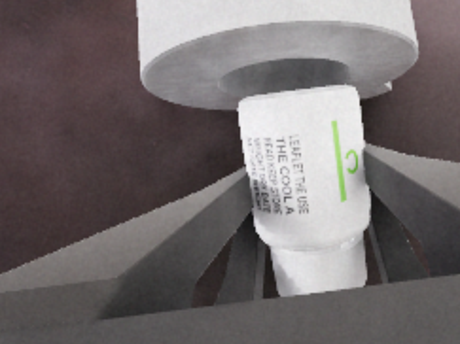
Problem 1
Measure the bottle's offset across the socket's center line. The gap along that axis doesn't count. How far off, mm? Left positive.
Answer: -3 mm

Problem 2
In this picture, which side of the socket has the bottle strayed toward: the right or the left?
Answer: It has strayed toward the right.

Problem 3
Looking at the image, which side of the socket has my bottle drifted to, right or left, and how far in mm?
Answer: Right, 3 mm

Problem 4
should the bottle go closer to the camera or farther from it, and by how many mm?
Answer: farther from the camera, 7 mm

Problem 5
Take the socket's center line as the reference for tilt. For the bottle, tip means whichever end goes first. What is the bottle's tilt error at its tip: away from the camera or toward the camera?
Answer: The tip is off by 15.2° toward the camera.

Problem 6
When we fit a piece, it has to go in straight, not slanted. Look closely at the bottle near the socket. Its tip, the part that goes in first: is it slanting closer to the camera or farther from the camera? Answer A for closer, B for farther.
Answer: A

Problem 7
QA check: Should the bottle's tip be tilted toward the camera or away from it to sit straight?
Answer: The tip should be tilted 15.2° away from the camera.
